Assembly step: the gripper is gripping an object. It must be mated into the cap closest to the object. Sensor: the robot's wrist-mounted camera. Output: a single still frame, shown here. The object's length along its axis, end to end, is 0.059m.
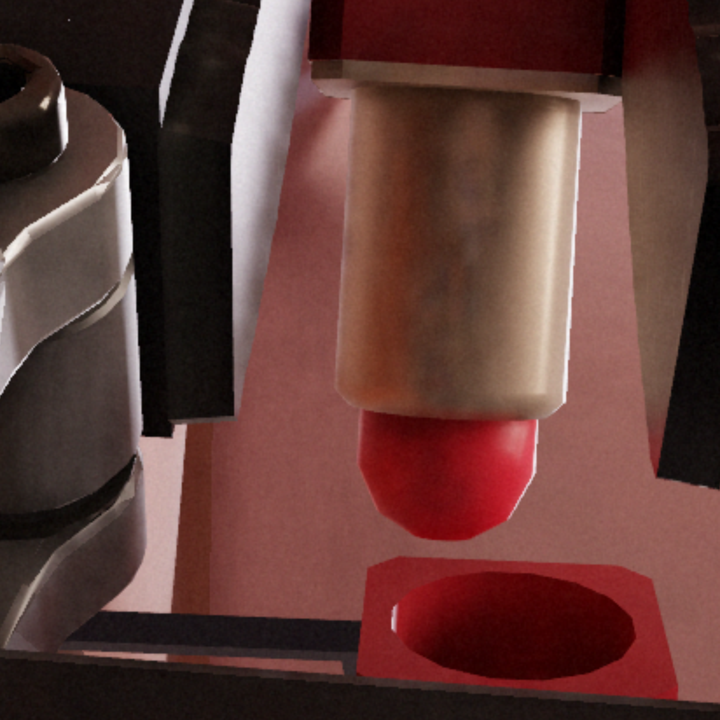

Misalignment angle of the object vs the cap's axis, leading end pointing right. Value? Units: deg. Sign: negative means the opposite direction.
-0.6

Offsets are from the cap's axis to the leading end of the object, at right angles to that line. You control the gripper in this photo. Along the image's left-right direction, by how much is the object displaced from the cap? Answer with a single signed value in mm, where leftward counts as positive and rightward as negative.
+5 mm

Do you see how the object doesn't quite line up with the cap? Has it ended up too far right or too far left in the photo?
It's ended up too far left.

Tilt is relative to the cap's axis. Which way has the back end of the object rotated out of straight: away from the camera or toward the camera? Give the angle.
Away from the camera, 13.5°

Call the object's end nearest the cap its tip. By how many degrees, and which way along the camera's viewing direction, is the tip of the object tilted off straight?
13.5° toward the camera

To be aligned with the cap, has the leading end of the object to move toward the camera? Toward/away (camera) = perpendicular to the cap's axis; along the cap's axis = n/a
no
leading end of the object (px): (441, 535)
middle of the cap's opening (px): (513, 622)
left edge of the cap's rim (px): (390, 616)
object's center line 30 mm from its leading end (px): (467, 89)
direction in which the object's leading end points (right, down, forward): [-0.06, 1.00, -0.03]
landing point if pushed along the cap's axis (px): (438, 624)
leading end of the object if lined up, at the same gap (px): (517, 534)
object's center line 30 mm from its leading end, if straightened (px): (460, 94)
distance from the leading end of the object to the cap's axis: 5 mm
